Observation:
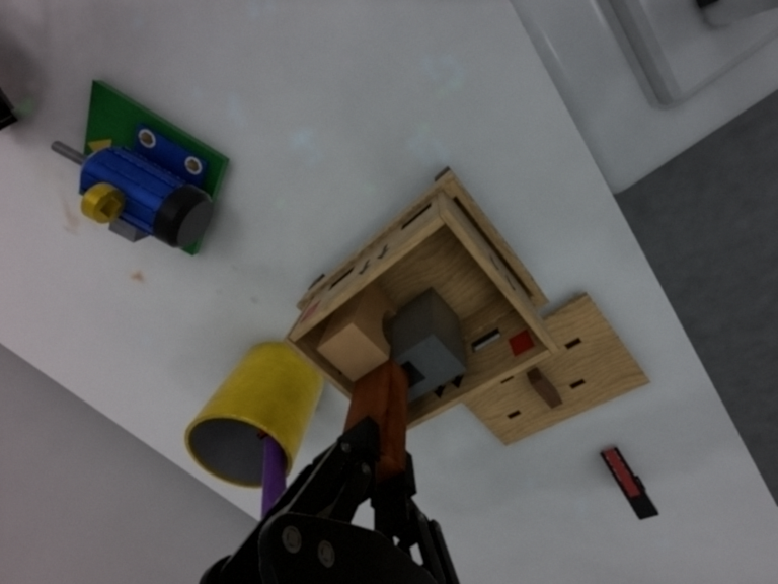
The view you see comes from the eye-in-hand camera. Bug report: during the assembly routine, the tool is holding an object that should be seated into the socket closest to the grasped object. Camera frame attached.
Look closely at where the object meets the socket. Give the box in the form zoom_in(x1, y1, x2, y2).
zoom_in(310, 320, 450, 460)
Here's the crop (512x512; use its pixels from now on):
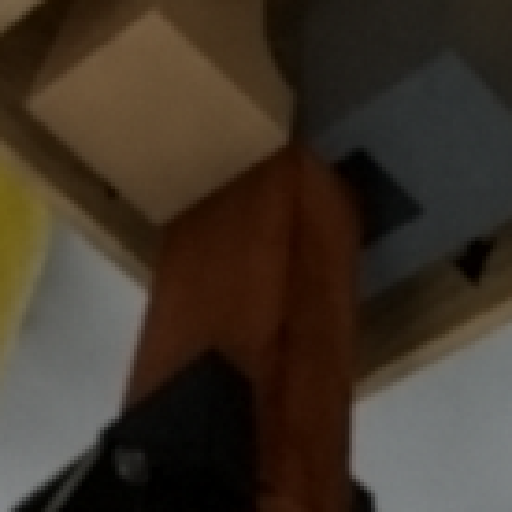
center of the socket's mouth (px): [321, 223]
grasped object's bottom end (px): [262, 210]
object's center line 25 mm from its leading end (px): [244, 333]
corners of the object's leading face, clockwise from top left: [163, 222], [301, 134], [364, 197], [226, 280]
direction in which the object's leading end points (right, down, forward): [0.08, -0.45, 0.89]
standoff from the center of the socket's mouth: 1.1 mm
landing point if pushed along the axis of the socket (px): [263, 205]
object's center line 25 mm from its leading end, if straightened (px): [240, 334]

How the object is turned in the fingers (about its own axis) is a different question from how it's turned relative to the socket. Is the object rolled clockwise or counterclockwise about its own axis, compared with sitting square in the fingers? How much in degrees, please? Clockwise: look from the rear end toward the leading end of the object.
clockwise, 1°

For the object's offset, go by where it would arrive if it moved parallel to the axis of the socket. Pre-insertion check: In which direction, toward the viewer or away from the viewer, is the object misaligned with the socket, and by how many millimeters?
Toward the viewer, 1.8 mm

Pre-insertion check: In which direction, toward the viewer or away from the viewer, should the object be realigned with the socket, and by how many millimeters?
Away from the viewer, 1.8 mm

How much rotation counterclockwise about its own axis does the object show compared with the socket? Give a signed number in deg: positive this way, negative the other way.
-1
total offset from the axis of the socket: 9.6 mm
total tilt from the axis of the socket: 2°
